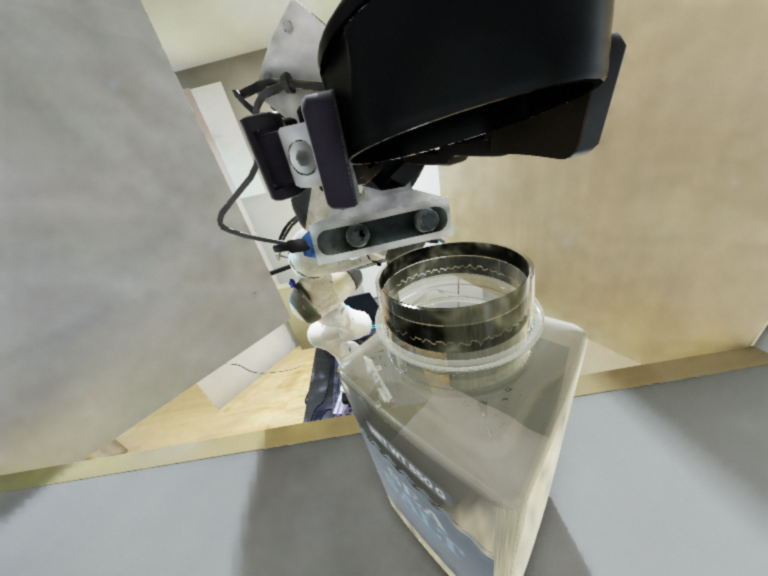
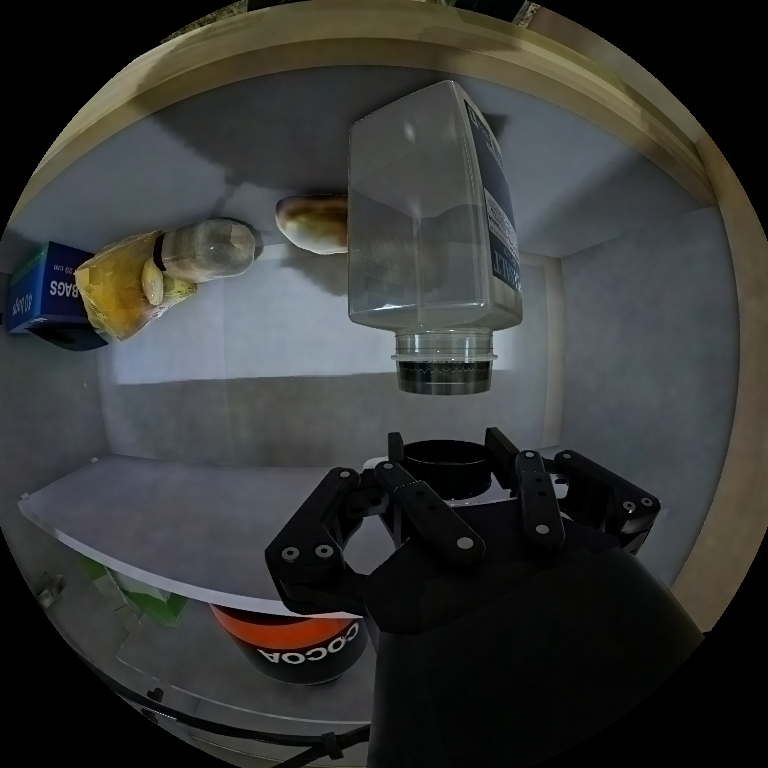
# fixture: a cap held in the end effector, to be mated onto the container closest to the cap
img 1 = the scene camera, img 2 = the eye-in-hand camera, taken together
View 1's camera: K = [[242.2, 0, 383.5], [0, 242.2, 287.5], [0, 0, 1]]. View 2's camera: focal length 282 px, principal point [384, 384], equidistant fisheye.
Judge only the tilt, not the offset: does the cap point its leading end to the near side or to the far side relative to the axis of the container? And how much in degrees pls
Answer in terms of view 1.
5 degrees to the near side

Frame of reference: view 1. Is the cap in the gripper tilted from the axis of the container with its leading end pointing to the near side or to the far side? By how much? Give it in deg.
5 degrees to the near side

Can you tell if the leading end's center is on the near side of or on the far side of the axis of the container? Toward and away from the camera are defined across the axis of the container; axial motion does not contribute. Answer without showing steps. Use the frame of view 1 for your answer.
Near side

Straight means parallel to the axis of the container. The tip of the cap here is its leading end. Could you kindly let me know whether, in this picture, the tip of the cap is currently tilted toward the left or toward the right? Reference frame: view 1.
The tip is tilted toward the right.

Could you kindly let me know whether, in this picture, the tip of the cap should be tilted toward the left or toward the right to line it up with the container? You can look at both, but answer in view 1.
The tip should be tilted toward the left.
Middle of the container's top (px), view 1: [447, 267]
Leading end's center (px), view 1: [453, 134]
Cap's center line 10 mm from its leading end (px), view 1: [448, 83]
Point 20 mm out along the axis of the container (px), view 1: [442, 205]
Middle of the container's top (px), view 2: [444, 387]
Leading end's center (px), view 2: [446, 450]
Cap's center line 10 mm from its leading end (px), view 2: [445, 466]
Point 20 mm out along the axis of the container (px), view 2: [443, 424]
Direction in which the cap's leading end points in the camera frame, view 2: [0.00, -1.00, -0.04]
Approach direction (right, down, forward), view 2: [-0.02, -0.99, -0.13]
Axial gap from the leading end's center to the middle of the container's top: 36.7 mm
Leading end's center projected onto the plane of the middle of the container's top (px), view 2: [448, 386]
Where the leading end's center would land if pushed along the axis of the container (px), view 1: [461, 270]
